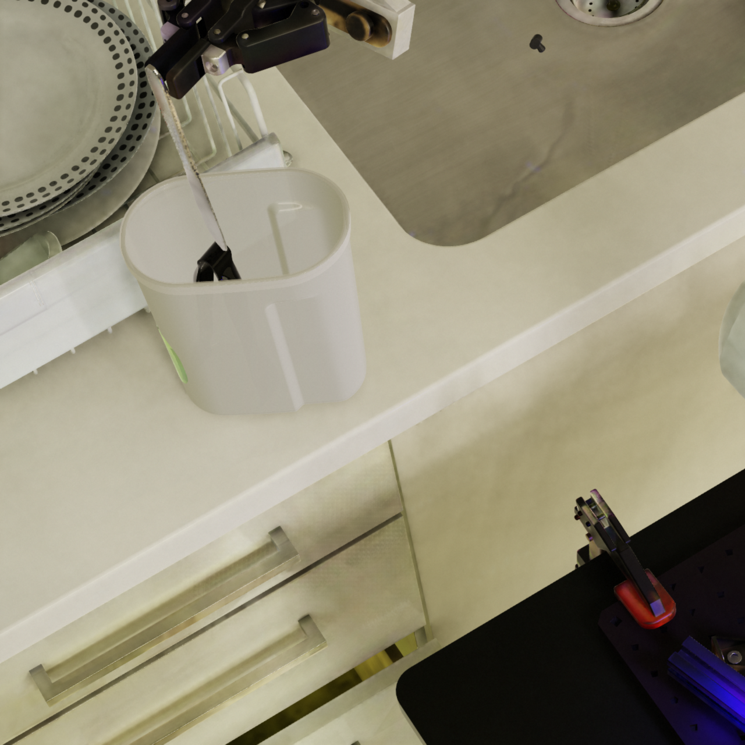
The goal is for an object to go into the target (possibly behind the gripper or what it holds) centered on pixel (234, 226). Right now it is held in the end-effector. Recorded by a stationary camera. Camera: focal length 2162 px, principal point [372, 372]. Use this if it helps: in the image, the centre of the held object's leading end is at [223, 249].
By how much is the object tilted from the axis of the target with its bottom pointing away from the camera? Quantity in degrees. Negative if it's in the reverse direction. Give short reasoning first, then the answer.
Bottom at [223, 249]
50 mm back along its center line: [209, 212]
If it were straight, that would be at [211, 207]
The difference has a component of 3.8 px closer to the camera
At about 1.13 px/mm, that's 3.8 / 1.13 = 3.4 mm
Its tail end leans asin(3.4 / 50) = 4° that way, so its bottom points farther from the camera
Answer: 4
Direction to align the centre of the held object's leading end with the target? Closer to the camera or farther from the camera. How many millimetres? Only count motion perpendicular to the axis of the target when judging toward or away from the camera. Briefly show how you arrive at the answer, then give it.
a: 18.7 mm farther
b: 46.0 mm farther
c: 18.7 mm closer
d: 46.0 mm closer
Bottom at [223, 249], target at [234, 226]
Gap along the axis ≈ 2.3 mm
Pushed straight in, it lands at [224, 251]
Its miss has a component of 20.8 px closer to the camera
Scale that way ≈ 1.11 px/mm
Offset = 20.8 / 1.11 = 18.7 mm
Answer: a
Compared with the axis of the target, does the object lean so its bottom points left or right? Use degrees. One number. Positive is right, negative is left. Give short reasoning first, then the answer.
Bottom at [223, 249]
50 mm back along its center line: [209, 212]
If it were straight, that would be at [211, 207]
The difference has a component of 3.3 px left
At about 1.44 px/mm, that's 3.3 / 1.44 = 2.3 mm
Its tail end leans asin(2.3 / 50) = 3° that way, so its bottom points right
Answer: 3
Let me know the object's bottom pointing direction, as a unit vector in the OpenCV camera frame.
[0.14, 0.47, 0.87]
